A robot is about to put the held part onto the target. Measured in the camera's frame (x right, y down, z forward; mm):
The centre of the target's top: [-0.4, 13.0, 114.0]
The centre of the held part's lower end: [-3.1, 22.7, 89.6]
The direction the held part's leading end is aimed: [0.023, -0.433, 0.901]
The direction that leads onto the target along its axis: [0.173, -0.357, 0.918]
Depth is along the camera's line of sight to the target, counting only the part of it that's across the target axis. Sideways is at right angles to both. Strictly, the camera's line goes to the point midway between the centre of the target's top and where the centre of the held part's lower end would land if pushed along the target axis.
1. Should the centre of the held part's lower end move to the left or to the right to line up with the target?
Left

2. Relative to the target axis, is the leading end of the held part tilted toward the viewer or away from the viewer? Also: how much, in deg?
Toward, 2 degrees

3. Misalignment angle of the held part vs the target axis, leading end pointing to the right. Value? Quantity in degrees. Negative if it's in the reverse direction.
-10
